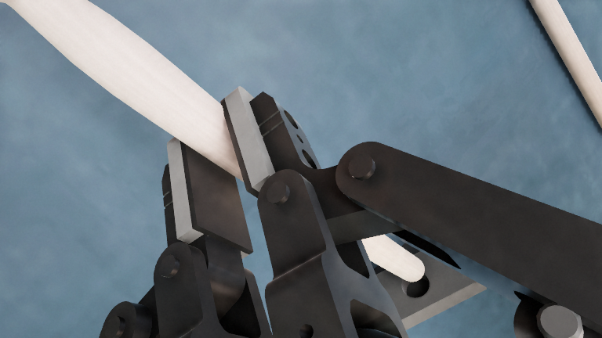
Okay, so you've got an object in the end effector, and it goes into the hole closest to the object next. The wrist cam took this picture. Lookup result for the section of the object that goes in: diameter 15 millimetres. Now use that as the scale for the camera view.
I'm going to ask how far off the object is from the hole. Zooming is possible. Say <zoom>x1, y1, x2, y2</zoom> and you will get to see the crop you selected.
<zoom>370, 210, 470, 310</zoom>
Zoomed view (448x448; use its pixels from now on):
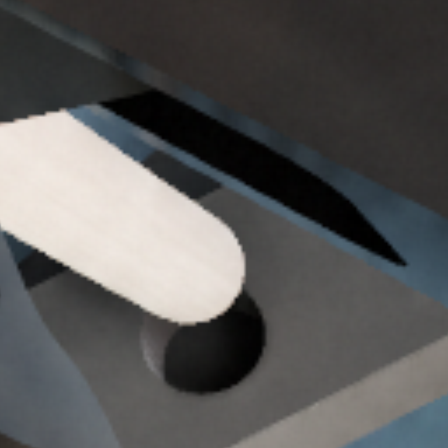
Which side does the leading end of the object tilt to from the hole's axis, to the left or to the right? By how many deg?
10° right
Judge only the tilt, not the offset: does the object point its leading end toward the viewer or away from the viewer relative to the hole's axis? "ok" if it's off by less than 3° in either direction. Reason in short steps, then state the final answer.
Leading end at (195, 271)
50 mm back along its center line: (44, 163)
If it were straight, that would be at (90, 94)
The difference has a component of 32.5 px toward the viewer
At about 7.86 px/mm, that's 32.5 / 7.86 = 4.1 mm
Its tail end leans asin(4.1 / 50) = 5° that way, so its leading end points away from the viewer
Answer: away
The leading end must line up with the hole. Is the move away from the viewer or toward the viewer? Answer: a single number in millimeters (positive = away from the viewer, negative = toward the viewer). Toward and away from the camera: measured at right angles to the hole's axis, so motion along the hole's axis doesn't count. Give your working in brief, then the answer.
Leading end at (195, 271), hole at (202, 333)
Gap along the axis ≈ 2.5 mm
Pushed straight in, it lands at (199, 278)
Its miss has a component of 49.7 px away from the viewer
Scale that way ≈ 7.36 px/mm
Offset = 49.7 / 7.36 = 6.8 mm
Answer: -6.8
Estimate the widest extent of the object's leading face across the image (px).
106
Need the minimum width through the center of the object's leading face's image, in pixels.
102
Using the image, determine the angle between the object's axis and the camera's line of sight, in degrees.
23
